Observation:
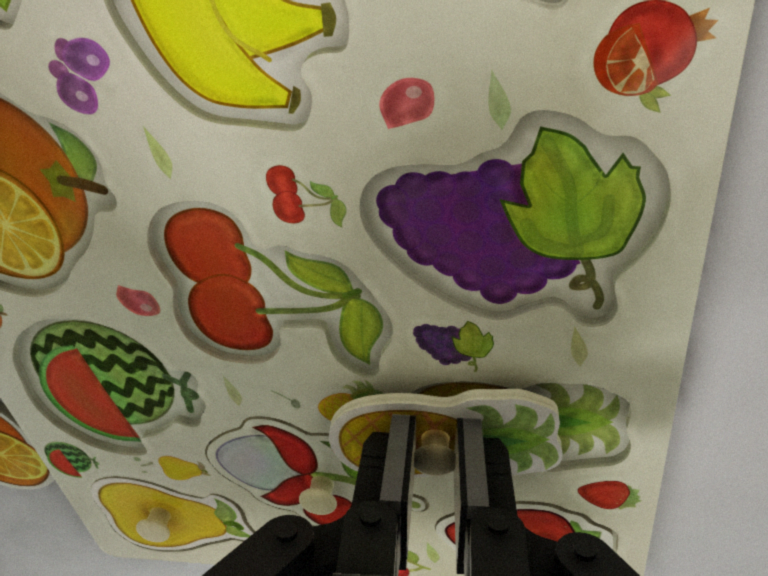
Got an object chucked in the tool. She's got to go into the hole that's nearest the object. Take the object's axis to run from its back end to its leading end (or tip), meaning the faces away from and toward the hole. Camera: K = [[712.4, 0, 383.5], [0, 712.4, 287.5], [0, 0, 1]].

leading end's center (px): (443, 433)
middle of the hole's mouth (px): (511, 425)
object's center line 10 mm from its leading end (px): (443, 462)
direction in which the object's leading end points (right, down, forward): [0.08, -0.67, 0.74]
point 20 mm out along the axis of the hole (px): (510, 481)
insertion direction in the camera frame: [0.15, -0.64, 0.75]
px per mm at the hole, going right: 3.4

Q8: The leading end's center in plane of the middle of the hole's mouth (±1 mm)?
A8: no
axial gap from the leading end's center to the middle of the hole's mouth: 7 mm
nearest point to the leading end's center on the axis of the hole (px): (511, 445)
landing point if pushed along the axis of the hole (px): (445, 414)
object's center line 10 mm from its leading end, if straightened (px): (440, 461)

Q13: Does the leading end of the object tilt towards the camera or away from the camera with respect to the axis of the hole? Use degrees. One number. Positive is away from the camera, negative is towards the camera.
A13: -2

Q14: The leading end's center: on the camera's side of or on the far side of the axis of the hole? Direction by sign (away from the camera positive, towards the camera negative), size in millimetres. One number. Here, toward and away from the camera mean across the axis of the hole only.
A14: -3
